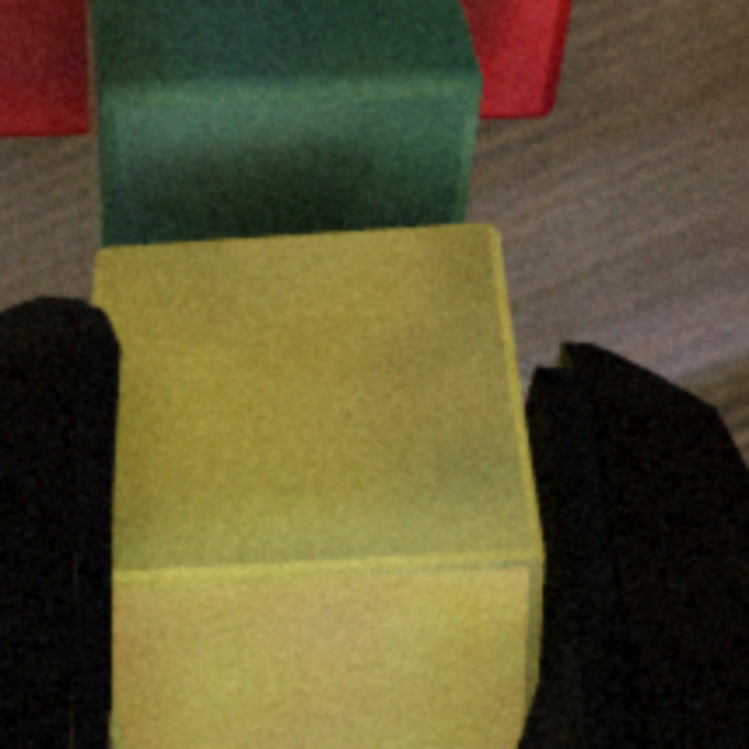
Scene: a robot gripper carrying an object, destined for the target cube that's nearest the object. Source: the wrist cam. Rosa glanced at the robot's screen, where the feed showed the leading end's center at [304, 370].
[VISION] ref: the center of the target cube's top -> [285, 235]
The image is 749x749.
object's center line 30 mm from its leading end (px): [320, 696]
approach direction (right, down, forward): [-0.07, -0.71, 0.70]
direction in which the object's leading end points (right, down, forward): [0.01, -0.73, 0.68]
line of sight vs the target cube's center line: 42 degrees
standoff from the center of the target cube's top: 12 mm
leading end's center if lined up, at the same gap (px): [302, 338]
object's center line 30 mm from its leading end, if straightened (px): [356, 689]
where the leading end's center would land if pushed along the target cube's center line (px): [287, 267]
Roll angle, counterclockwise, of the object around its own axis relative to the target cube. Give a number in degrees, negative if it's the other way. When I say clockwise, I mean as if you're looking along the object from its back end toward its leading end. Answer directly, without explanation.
6
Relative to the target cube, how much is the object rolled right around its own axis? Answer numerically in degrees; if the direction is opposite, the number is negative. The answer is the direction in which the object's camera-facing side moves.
-6
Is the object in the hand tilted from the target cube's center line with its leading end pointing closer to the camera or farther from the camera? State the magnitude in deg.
closer, 1 degree
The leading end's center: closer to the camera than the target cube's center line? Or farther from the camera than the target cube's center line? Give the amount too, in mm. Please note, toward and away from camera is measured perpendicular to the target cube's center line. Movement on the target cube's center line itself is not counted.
farther, 3 mm
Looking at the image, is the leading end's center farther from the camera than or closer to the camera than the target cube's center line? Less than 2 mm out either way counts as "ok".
farther
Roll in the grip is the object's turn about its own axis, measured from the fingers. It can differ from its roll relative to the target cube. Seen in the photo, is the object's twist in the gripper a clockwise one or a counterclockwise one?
It's a counterclockwise twist.
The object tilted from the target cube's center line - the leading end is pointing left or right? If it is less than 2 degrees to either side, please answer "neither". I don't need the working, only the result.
right
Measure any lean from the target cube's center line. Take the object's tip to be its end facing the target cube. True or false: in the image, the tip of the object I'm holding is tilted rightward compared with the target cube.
True
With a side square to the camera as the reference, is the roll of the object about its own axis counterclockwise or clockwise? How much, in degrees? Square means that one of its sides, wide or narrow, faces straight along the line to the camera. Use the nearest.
counterclockwise, 1 degree
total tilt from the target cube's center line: 5 degrees
